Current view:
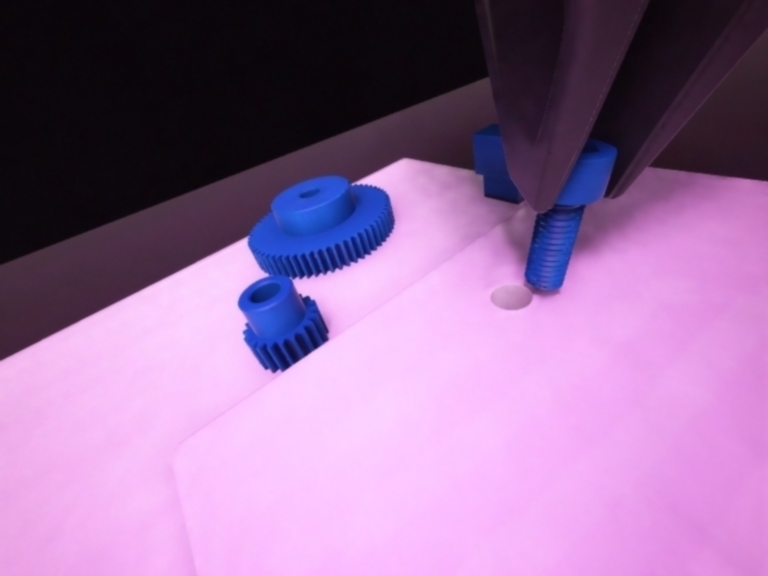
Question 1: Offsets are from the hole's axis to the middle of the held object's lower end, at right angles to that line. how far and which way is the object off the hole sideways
6.6 mm right
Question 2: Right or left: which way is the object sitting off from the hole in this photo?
right
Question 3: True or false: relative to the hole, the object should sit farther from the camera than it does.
False
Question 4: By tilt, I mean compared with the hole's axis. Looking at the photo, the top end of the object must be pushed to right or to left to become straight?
left
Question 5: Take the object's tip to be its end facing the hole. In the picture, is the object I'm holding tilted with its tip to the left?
Yes
